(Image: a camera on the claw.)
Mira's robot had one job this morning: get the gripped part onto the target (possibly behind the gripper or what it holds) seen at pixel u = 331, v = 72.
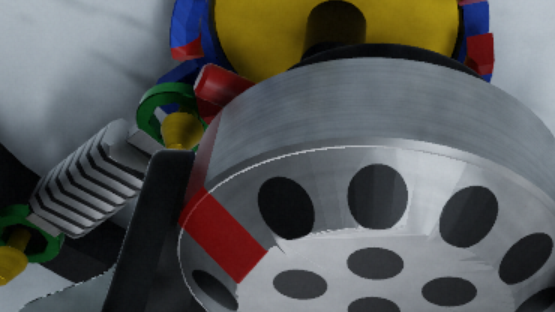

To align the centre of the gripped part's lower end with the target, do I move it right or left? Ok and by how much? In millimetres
left, 10.1 mm

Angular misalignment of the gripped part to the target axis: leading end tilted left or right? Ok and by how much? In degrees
right, 1°
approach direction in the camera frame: [0.02, -0.61, 0.79]
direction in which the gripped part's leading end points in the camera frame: [0.05, -0.71, 0.71]
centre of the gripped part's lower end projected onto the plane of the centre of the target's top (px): x=383, y=112

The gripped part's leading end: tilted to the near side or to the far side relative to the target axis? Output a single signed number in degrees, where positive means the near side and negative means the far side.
7

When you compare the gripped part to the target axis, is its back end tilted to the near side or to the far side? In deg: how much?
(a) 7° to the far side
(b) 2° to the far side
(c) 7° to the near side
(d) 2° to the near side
a

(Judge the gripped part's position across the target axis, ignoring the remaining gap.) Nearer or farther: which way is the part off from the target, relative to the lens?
Farther

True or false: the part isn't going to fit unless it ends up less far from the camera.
True
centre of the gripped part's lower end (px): x=382, y=140
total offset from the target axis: 13.2 mm
